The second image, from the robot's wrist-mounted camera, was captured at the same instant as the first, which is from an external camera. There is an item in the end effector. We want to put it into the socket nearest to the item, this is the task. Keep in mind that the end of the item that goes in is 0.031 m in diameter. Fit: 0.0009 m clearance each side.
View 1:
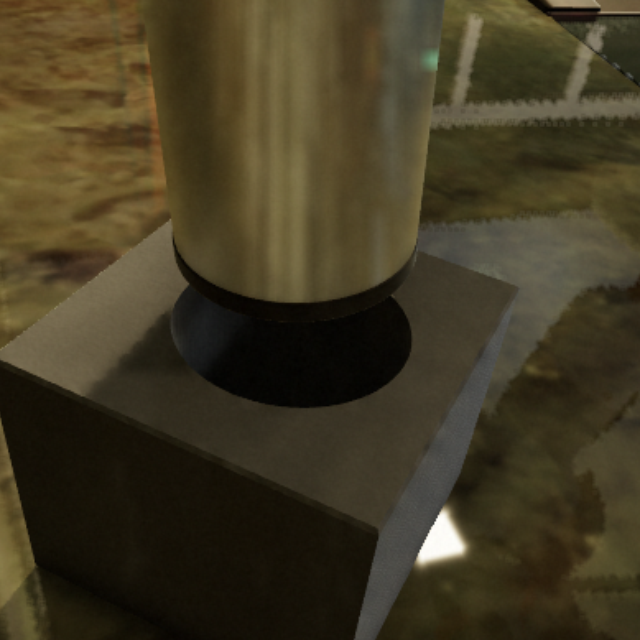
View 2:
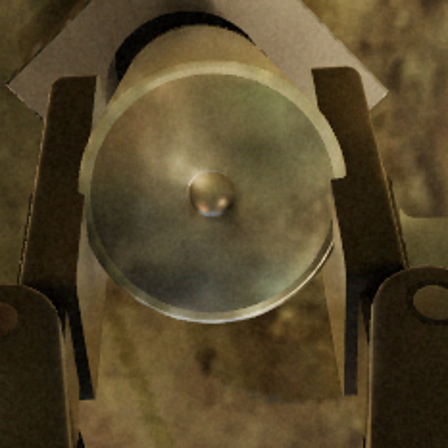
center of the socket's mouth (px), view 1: (293, 324)
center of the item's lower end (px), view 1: (296, 245)
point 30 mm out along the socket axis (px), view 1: (313, 112)
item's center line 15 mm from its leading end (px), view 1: (295, 137)
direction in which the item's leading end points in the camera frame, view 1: [-0.04, 0.68, 0.73]
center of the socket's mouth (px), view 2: (188, 93)
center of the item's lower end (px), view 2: (200, 106)
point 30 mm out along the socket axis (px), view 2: (191, 129)
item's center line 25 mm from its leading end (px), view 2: (202, 124)
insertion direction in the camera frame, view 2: [0.00, -0.23, 0.97]
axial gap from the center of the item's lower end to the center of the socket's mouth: 11 mm
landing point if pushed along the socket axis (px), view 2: (198, 94)
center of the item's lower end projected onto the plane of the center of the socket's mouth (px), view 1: (290, 314)
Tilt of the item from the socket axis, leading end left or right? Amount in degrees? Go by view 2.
0.9 degrees right
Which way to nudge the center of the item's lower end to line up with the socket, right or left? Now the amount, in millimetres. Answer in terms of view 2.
2 mm left
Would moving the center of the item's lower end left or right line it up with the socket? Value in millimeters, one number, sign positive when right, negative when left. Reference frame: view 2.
-2
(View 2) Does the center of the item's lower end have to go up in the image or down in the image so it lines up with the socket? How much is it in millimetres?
0 mm
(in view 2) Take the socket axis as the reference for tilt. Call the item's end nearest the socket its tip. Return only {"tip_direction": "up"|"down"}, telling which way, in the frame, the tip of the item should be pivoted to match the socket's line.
{"tip_direction": "up"}
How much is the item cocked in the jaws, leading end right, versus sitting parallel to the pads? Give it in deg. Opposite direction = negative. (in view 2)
-1.3
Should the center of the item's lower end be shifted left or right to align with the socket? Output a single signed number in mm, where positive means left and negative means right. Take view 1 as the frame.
-1
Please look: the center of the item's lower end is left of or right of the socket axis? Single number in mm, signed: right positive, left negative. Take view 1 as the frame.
-1
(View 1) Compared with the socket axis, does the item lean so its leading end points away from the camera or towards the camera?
away
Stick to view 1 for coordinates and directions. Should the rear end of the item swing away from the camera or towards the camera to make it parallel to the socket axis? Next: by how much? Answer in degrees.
2.8 degrees away
